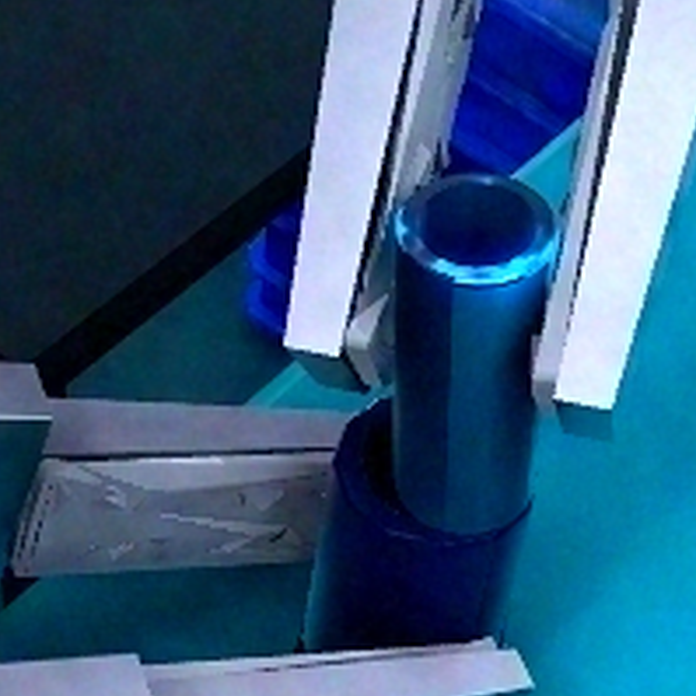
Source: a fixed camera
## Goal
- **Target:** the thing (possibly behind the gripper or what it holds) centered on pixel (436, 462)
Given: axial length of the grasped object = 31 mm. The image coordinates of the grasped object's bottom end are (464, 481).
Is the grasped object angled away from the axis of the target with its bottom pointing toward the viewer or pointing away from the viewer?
Away
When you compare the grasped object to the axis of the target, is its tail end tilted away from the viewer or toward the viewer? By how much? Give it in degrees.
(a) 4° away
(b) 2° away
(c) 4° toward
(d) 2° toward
d
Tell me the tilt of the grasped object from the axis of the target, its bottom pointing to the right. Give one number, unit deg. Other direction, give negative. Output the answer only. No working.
6
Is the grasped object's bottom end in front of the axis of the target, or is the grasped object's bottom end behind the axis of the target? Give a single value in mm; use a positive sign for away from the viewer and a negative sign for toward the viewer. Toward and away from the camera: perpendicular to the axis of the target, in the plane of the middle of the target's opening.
-3.4
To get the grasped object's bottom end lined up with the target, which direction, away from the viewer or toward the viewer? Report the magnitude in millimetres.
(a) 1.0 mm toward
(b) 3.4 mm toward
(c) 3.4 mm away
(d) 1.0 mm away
c
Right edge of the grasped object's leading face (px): (534, 491)
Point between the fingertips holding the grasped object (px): (457, 385)
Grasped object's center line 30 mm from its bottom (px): (476, 234)
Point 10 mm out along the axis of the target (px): (452, 388)
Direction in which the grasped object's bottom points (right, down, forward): [0.02, 0.58, 0.81]
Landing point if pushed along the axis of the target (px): (460, 496)
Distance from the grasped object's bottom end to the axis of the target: 4.4 mm
